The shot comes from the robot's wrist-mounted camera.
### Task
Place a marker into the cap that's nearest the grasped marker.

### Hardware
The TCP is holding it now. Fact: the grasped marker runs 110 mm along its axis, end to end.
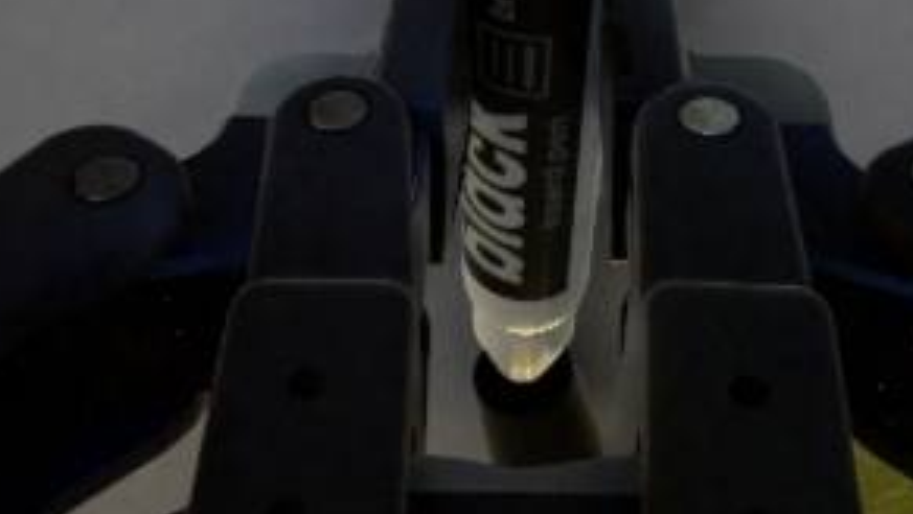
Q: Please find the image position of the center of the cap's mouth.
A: [522, 371]
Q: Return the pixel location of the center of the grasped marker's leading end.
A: [522, 356]
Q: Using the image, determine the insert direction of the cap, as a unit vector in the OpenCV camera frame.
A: [0.18, 0.74, 0.65]
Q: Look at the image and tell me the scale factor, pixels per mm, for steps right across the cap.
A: 6.8
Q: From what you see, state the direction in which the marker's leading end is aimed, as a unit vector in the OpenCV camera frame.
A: [-0.01, 0.72, 0.70]
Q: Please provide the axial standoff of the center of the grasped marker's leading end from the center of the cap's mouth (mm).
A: 2 mm
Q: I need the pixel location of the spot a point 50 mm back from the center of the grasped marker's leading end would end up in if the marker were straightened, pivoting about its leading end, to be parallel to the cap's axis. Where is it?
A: [454, 132]
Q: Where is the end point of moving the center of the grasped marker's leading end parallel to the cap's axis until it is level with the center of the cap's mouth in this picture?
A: [524, 362]
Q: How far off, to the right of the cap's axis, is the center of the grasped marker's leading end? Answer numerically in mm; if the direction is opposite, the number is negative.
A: 1
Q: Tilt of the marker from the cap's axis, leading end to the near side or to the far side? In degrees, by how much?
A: far side, 5°
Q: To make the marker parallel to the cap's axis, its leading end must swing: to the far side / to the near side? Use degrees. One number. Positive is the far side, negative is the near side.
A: -5
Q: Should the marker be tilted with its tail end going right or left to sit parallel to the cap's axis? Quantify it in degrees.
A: left, 10°
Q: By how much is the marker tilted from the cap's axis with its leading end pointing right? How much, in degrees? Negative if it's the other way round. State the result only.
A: -10
